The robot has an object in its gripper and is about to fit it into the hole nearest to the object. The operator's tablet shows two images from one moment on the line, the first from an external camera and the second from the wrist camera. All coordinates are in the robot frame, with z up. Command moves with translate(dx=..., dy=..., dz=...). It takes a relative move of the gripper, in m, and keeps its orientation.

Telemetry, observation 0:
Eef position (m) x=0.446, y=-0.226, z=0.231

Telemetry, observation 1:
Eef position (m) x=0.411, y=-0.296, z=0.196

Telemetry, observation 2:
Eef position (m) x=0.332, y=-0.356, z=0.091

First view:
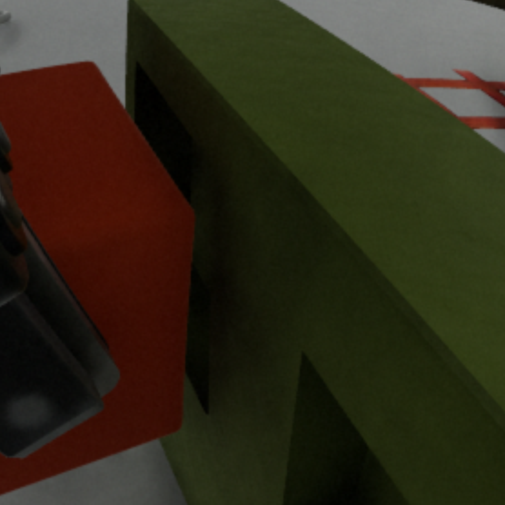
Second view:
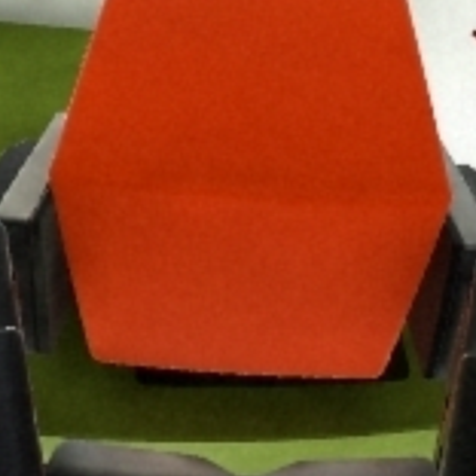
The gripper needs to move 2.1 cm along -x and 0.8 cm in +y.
translate(dx=-0.021, dy=0.008, dz=0.000)
